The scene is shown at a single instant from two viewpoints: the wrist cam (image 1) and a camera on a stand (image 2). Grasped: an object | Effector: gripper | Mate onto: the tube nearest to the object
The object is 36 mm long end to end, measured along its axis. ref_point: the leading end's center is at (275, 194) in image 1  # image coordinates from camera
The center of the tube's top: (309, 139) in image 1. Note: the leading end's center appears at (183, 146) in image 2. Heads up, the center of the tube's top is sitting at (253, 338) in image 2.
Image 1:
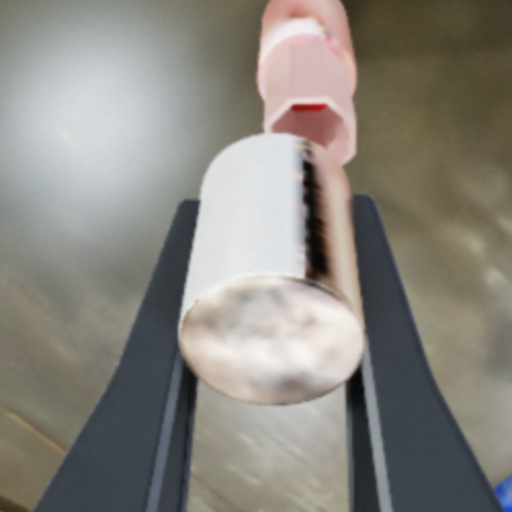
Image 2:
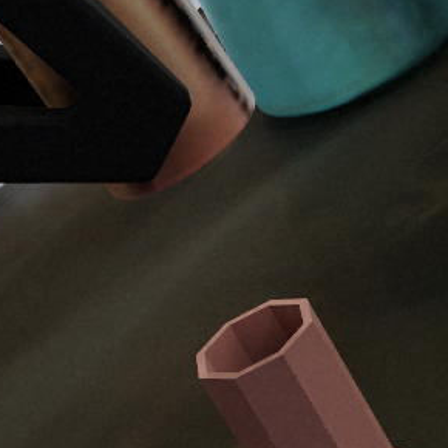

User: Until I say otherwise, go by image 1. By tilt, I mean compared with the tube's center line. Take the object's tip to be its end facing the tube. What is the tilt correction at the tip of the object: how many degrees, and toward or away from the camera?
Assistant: 4° away from the camera
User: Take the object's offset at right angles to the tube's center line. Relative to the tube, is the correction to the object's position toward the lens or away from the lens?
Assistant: Away from the lens
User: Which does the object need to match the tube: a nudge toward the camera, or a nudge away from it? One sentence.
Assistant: It needs a nudge away from the camera.
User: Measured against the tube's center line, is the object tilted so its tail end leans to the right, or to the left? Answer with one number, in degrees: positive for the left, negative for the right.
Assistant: 0
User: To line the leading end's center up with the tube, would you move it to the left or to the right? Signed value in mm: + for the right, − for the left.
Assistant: 7
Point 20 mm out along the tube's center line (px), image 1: (311, 187)
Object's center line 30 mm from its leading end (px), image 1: (272, 316)
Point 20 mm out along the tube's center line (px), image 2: (190, 233)
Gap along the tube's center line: 30 mm
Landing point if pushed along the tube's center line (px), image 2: (276, 306)
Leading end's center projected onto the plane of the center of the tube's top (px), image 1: (278, 120)
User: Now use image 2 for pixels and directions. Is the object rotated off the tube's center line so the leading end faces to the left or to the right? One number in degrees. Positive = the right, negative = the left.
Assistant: 4
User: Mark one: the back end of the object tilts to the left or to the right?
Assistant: left
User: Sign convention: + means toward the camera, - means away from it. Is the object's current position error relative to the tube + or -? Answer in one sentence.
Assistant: The error is -.
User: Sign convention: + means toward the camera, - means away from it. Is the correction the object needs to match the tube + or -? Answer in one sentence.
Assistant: The correction is +.
